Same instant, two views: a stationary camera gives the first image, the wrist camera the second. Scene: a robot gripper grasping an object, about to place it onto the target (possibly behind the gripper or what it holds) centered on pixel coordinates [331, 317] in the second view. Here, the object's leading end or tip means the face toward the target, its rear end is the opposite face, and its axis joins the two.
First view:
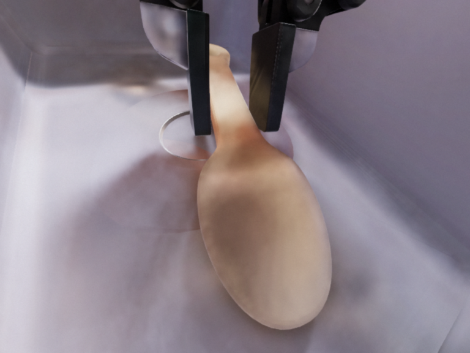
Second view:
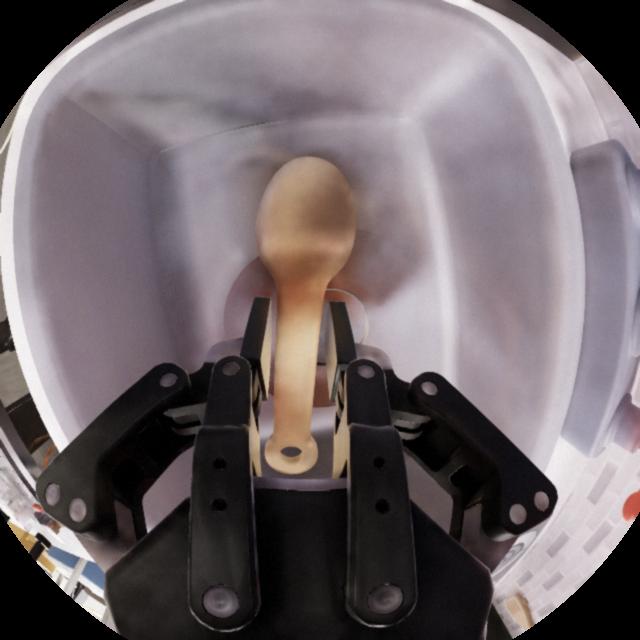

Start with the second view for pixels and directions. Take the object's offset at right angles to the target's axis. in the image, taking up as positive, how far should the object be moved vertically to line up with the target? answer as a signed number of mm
+5.2 mm
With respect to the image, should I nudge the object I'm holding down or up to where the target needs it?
up
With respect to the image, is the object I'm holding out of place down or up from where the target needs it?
down
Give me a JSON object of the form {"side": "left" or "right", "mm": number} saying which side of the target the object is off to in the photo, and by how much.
{"side": "left", "mm": 17.9}
